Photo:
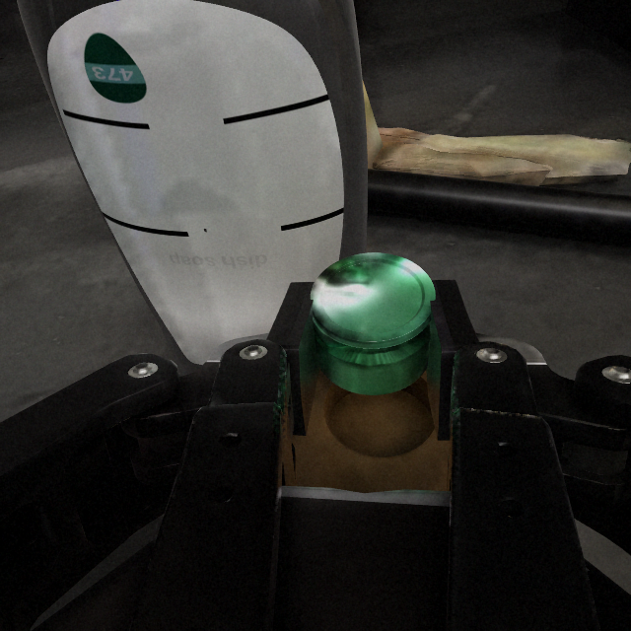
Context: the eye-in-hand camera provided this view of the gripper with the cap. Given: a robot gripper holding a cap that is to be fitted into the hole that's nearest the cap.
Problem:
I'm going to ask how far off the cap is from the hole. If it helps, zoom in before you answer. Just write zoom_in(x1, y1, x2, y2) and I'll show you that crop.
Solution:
zoom_in(240, 240, 560, 560)
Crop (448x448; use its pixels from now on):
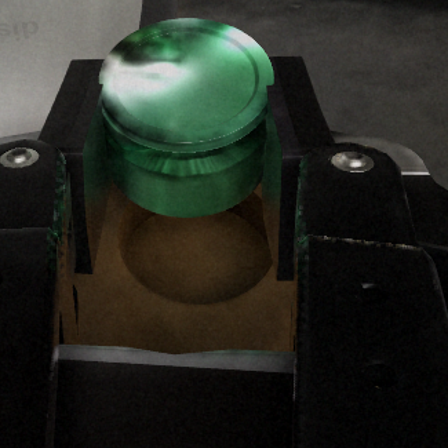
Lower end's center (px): [186, 150]
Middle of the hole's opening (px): [196, 233]
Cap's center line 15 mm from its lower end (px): [184, 95]
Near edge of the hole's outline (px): [198, 304]
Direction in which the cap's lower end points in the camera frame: [0.10, 0.67, 0.74]
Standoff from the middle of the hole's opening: 0.0235 m
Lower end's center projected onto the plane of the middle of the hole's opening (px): [187, 224]
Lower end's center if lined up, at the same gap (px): [195, 158]
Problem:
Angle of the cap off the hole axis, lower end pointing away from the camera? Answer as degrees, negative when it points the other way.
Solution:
3
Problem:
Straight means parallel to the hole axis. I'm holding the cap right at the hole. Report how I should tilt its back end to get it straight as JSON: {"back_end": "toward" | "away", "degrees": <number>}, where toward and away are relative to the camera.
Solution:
{"back_end": "away", "degrees": 3}
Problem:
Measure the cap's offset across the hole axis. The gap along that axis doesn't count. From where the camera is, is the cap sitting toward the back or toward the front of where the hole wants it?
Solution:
back
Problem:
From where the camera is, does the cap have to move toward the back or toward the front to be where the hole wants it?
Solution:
front
